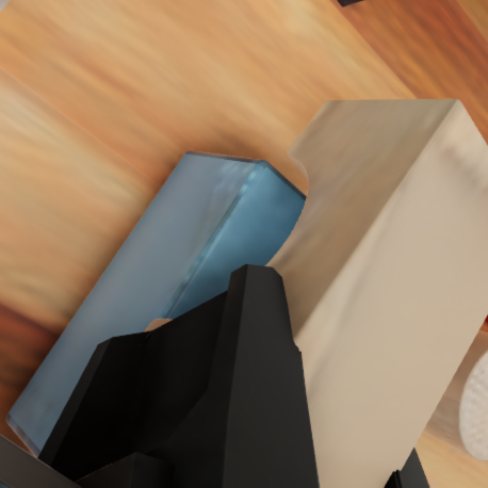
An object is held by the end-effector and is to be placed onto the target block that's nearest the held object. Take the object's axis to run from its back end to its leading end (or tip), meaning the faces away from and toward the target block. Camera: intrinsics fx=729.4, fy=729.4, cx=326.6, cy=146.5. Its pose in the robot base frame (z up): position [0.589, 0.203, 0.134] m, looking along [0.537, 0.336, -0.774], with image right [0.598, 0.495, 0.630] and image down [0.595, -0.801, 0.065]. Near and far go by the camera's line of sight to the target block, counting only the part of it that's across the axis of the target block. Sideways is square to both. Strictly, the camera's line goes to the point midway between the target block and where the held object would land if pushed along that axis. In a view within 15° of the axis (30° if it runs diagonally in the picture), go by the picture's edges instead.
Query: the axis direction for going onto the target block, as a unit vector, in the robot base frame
[0.00, 0.00, -1.00]

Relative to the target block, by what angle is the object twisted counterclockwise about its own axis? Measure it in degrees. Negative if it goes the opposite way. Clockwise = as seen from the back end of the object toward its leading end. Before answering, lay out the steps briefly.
Across its leading end, its midline runs from (145, 458) to (365, 155)
Matched to the target block, that would run from (163, 469) to (353, 141)
So it's rolled about 7° clockwise
=> -7

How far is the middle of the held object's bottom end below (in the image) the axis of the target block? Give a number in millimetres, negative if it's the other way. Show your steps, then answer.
Leading end at (267, 290), target block at (228, 348)
Gap along the axis ≈ 5.1 mm
Pushed straight on, it lands at (251, 284)
Its miss has a component of 67.7 px up in the image
Scale that way ≈ 5.99 px/mm
Offset = 67.7 / 5.99 = 11.3 mm
=> -11.3

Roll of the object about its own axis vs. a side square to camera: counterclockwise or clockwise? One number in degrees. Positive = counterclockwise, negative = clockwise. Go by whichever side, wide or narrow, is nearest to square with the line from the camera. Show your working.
Across its leading end, its midline runs from (145, 458) to (365, 155)
Square to the camera, that would run from (203, 481) to (324, 119)
So it's rolled about 22° clockwise
=> -22

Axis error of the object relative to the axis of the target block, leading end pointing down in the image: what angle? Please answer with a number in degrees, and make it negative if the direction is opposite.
2

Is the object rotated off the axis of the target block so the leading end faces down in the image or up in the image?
Down

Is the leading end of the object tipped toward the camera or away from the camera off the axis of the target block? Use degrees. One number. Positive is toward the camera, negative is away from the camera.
0

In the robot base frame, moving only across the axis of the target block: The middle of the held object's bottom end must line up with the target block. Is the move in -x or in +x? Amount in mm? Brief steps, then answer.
Move down in the image ≈ 11.3 mm, along [0.15, -0.99, 0.00]
Move away from the camera ≈ 1.2 mm, along [0.99, 0.15, 0.00]
x: 11.3 × 0.15 + 1.2 × 0.99 = 2.9 mm
=> +x, 2.9 mm
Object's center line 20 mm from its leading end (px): (346, 316)
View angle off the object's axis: 38°
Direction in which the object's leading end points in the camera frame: [-0.65, -0.04, 0.76]
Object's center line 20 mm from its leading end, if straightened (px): (344, 319)
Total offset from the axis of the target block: 11.4 mm
